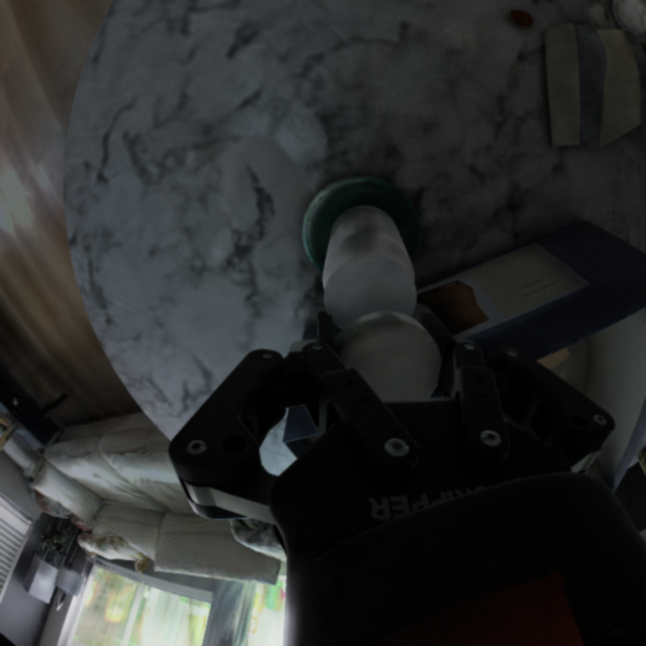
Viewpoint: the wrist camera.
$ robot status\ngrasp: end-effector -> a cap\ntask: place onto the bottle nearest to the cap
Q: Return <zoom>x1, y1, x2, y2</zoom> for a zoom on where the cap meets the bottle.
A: <zoom>240, 210, 510, 480</zoom>
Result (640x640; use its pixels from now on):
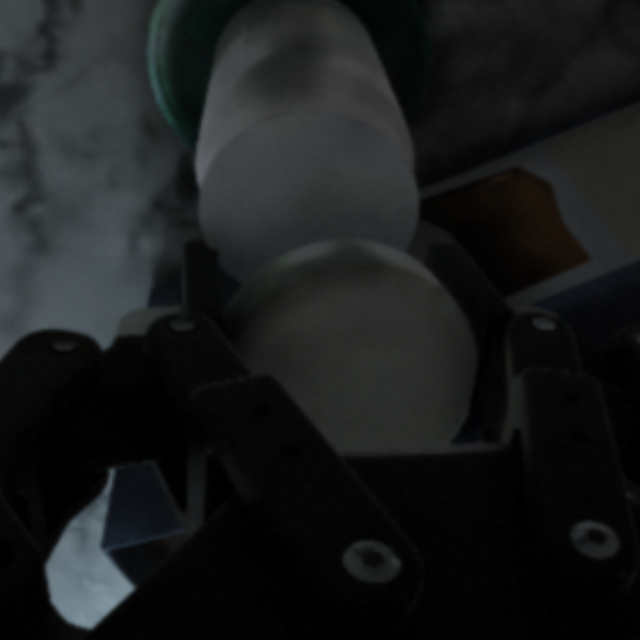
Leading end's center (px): (337, 358)
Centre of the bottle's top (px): (309, 213)
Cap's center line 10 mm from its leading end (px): (347, 383)
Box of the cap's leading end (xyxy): [211, 239, 457, 462]
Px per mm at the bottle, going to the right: 5.1
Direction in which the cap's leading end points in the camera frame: [-0.03, -0.35, 0.93]
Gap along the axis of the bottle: 16.3 mm
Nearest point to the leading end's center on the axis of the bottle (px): (313, 259)
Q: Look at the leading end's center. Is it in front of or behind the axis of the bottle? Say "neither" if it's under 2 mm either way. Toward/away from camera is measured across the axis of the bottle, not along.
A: Behind
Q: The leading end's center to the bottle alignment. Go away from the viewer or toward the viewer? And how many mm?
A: 23.8 mm toward
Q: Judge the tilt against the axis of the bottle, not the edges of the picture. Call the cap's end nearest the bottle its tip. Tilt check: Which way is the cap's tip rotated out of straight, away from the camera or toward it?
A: The tip is rotated 12° away from the camera.
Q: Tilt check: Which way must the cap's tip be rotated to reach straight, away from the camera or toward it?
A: The tip must be rotated 12° toward the camera.
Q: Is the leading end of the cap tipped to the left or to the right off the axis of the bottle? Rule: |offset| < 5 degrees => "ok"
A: Left
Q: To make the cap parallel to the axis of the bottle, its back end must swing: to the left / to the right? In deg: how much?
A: 8 degrees left
